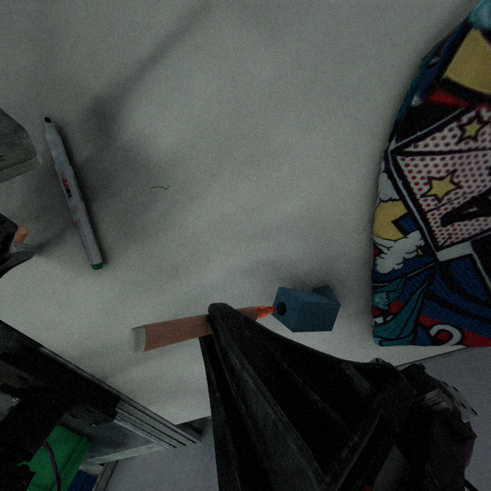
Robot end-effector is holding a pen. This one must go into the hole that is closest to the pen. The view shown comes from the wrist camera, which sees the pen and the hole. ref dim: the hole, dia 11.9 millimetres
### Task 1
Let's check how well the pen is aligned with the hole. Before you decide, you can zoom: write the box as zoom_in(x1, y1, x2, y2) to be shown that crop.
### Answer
zoom_in(220, 270, 320, 370)
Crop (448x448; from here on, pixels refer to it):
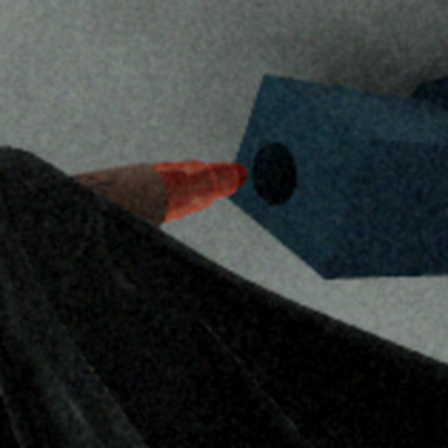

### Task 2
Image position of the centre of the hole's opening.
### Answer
(274, 173)

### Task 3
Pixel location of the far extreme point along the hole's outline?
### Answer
(252, 171)

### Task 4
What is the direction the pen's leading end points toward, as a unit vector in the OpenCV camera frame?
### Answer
[0.74, 0.10, 0.66]

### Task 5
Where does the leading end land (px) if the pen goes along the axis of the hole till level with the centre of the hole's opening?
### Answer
(274, 175)

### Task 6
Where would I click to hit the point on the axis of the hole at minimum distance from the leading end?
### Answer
(245, 171)

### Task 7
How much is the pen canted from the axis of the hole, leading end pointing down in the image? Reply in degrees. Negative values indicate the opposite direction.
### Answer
-10

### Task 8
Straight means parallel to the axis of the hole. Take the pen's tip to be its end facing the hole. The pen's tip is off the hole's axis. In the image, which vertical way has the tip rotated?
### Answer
Up

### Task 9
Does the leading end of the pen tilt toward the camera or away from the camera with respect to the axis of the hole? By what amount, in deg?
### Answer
away, 6 deg

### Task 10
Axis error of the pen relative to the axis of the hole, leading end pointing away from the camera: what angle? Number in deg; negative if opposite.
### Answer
+6

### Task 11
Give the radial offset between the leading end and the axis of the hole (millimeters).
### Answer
0.3 mm

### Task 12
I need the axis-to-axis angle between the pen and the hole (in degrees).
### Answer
12 deg
